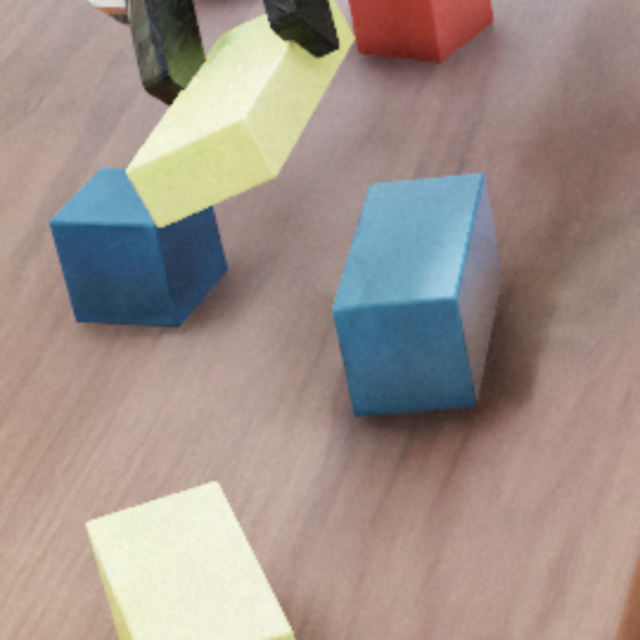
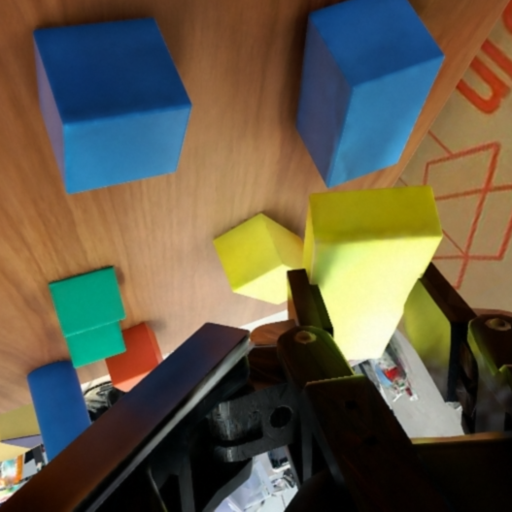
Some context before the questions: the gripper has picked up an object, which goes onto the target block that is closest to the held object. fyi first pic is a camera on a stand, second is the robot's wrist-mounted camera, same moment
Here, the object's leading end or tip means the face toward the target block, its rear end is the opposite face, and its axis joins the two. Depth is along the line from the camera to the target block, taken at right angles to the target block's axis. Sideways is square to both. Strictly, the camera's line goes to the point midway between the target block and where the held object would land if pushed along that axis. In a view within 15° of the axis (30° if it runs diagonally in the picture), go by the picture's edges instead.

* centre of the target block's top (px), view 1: (410, 237)
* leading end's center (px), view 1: (262, 129)
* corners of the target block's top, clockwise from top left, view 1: (367, 182), (487, 170), (457, 297), (328, 309)
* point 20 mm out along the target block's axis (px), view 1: (394, 160)
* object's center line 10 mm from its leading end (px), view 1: (241, 90)
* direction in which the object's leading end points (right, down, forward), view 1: [0.46, 0.83, 0.32]
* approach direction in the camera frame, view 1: [0.18, 0.84, 0.51]
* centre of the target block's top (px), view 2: (378, 132)
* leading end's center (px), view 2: (348, 269)
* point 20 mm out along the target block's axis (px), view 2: (408, 184)
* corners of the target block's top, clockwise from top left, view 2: (352, 88), (448, 55), (398, 163), (325, 190)
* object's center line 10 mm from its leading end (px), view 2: (353, 299)
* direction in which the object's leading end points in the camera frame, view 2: [-0.06, -0.87, 0.49]
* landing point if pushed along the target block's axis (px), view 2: (301, 173)
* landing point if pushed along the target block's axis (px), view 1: (294, 268)
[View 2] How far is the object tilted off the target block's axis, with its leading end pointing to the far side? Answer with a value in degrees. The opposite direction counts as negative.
13
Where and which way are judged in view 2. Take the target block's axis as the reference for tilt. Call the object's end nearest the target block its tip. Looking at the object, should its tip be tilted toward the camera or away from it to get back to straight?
toward
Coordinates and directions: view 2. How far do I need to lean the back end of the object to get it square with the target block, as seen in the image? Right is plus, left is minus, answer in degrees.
15°
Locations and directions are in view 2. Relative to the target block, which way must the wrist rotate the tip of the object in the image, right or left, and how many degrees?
Left, 15 degrees
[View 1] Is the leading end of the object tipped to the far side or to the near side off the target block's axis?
near side
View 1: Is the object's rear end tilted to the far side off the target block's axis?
yes
